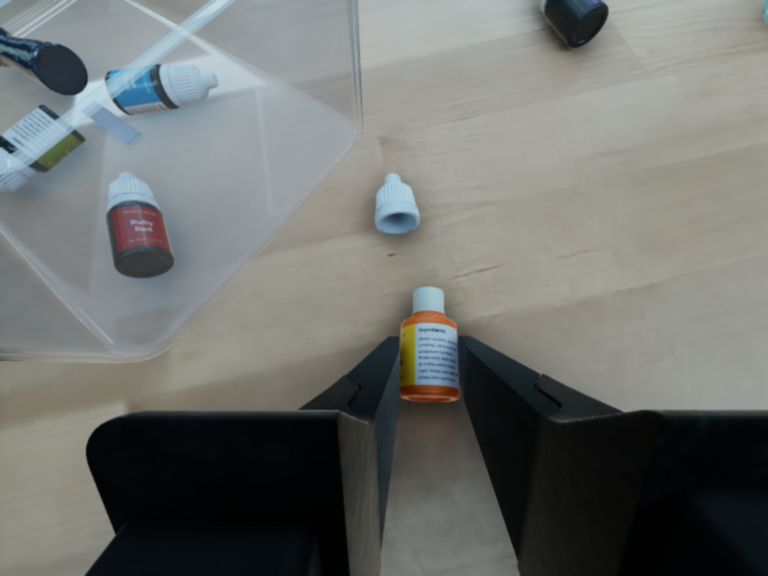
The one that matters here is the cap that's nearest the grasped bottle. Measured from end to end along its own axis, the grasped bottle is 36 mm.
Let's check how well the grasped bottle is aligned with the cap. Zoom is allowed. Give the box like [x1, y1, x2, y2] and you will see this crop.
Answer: [290, 160, 580, 450]
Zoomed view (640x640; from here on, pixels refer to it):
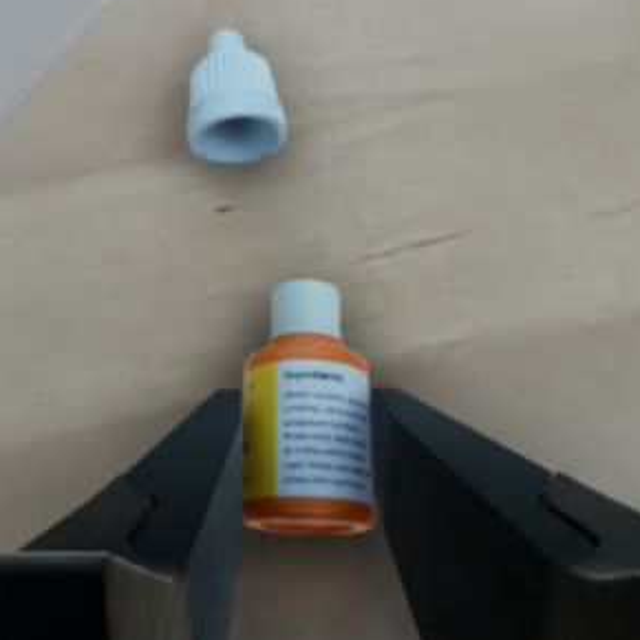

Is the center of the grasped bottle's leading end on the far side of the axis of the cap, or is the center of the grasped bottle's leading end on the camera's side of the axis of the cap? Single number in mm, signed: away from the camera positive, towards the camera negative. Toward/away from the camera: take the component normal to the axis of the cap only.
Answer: 2.1

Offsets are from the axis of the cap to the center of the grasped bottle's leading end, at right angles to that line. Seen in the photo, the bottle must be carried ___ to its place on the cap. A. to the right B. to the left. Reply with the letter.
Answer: B

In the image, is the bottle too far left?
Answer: No

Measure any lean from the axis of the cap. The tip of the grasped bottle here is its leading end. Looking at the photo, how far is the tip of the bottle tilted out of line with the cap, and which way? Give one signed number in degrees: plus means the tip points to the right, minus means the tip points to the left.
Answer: 7°

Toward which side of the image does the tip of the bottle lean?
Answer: Right

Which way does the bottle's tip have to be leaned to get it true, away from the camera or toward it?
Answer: Toward

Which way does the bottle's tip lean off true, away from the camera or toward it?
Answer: Away

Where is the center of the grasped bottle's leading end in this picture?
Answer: [305, 294]

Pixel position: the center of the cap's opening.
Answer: [237, 140]

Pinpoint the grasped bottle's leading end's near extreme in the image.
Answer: [304, 279]

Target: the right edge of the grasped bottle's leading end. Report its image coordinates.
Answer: [338, 293]

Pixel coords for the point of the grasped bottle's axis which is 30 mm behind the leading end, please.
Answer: [306, 483]

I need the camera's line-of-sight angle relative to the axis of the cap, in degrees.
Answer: 59°

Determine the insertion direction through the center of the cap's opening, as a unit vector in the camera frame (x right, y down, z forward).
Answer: [-0.09, -0.93, 0.35]

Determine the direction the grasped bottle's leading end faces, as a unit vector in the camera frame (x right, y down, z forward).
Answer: [0.05, -0.90, 0.43]

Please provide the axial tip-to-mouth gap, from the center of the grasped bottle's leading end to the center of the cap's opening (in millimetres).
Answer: 28.7 mm

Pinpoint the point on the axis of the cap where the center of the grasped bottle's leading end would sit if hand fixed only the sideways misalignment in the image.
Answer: [256, 296]

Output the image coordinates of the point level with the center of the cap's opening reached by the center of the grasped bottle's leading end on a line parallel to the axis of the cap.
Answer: [282, 140]

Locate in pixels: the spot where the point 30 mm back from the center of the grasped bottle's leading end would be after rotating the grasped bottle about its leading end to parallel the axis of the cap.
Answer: [333, 485]

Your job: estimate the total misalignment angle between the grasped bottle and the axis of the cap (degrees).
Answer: 9°
